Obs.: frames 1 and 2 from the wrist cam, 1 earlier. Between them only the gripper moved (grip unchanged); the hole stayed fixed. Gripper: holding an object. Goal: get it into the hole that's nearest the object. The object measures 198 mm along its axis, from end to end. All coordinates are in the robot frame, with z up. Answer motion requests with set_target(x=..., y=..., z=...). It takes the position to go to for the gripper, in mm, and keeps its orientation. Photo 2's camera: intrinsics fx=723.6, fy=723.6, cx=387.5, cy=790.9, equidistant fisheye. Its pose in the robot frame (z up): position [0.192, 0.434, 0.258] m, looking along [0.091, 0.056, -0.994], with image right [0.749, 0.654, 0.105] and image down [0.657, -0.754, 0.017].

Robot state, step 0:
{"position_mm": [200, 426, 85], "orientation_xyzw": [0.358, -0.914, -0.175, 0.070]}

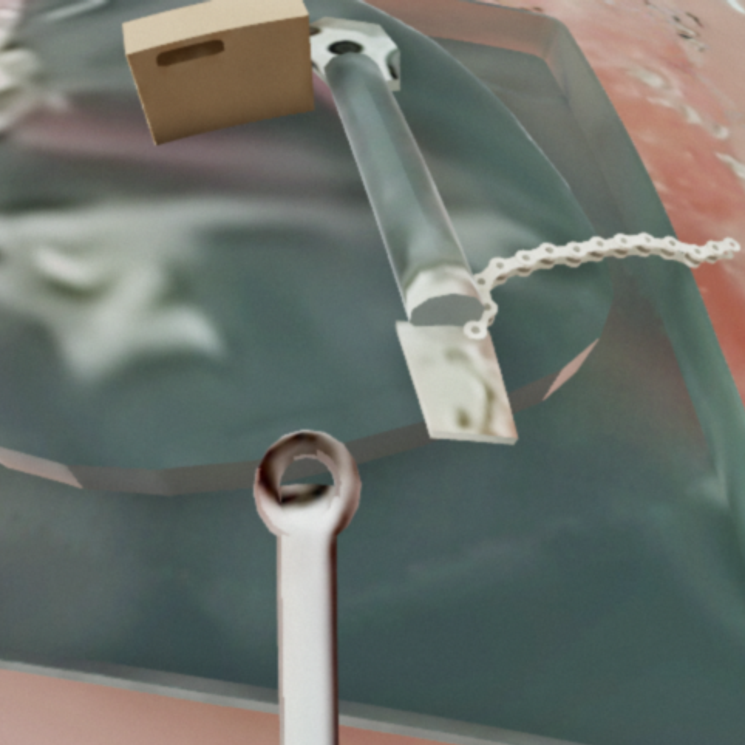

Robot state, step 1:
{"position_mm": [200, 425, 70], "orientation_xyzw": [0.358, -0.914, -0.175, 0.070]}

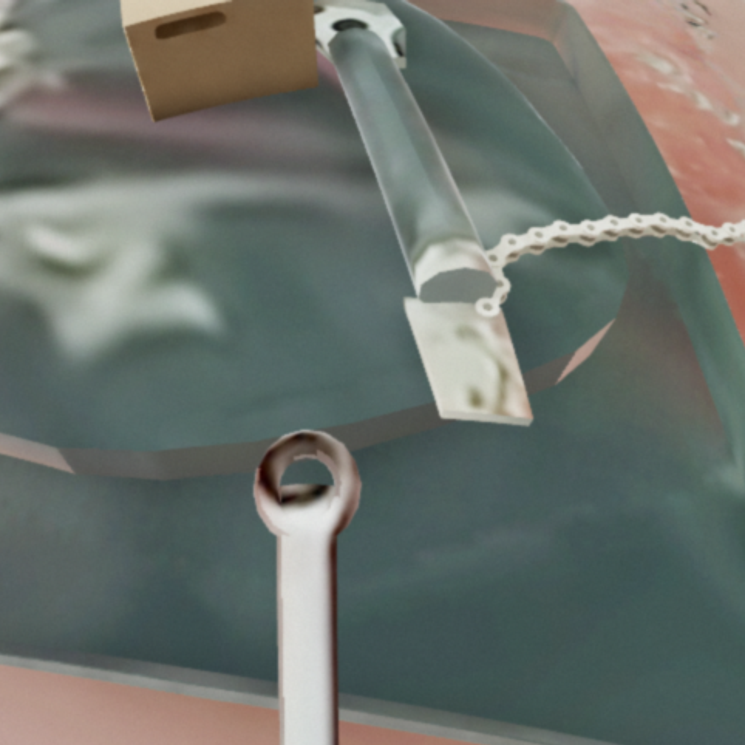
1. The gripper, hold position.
set_target(x=200, y=425, z=70)
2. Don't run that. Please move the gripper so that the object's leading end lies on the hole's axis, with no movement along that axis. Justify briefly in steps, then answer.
Now at [200, 425, 70]
Move by [-3, -4, 1]
x: 200 - 3 = 197
y: 425 - 4 = 421
z: 70 + 1 = 71
Answer: set_target(x=197, y=421, z=71)
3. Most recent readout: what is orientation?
[0.358, -0.914, -0.175, 0.070]
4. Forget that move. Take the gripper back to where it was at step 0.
set_target(x=200, y=426, z=85)
